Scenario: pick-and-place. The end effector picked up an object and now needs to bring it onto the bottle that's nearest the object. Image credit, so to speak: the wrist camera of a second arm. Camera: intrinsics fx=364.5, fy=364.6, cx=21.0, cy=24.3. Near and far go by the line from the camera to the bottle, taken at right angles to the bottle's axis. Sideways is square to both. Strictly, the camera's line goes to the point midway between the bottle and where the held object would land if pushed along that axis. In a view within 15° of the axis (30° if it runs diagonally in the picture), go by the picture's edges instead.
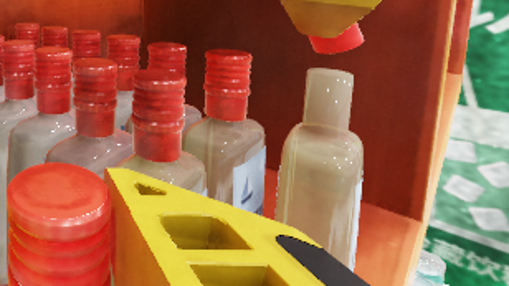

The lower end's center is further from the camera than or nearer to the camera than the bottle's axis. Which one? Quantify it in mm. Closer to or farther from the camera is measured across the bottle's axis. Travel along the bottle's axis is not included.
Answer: Can't tell exactly from this view: probably between 3.0 mm further and 20.0 mm further. A closer look or another angle would help.
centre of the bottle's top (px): (329, 72)
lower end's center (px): (338, 45)
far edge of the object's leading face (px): (337, 39)
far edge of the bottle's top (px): (330, 69)
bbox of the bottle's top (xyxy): [307, 68, 354, 77]
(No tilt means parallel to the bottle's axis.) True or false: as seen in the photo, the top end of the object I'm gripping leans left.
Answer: True
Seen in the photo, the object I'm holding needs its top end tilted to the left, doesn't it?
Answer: No
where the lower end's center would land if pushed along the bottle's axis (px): (336, 69)
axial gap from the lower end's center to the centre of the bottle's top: 12.8 mm
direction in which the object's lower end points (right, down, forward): [0.43, 0.90, 0.03]
